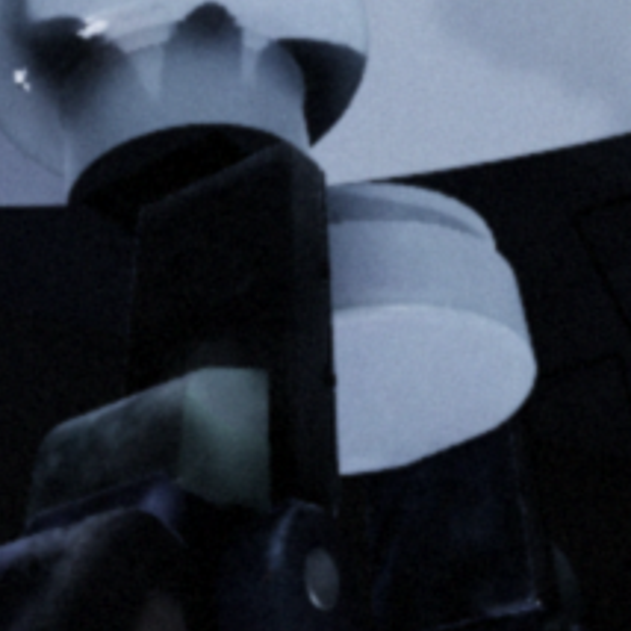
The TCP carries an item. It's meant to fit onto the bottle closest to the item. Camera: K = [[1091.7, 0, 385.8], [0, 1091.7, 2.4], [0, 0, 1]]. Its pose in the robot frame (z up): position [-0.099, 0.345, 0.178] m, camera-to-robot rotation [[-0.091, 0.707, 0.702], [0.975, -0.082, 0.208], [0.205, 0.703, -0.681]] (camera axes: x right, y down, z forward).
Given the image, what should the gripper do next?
Swing the item's back end 5 degrees right, pivoting on its leading end. Move the item 18 mm left. Then slide it straight on.
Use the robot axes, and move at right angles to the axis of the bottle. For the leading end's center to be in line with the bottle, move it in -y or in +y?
-y
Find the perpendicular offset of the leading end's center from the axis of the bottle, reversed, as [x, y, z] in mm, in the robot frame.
[2.3, -17.6, 0.0]
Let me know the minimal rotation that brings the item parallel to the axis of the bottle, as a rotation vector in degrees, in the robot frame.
[-5, 1, 0]
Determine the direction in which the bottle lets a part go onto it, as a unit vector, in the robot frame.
[0.00, 0.00, -1.00]
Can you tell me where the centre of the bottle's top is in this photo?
(194, 201)
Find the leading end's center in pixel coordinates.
(348, 273)
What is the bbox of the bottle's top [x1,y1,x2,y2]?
[65, 122, 315, 269]
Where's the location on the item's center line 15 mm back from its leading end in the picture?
(362, 388)
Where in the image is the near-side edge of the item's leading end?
(343, 185)
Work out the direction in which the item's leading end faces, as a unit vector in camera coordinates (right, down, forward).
[-0.13, -0.70, 0.71]
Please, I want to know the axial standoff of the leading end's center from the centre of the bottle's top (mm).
15 mm
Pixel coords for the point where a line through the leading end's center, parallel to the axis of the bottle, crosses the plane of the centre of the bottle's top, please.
(328, 175)
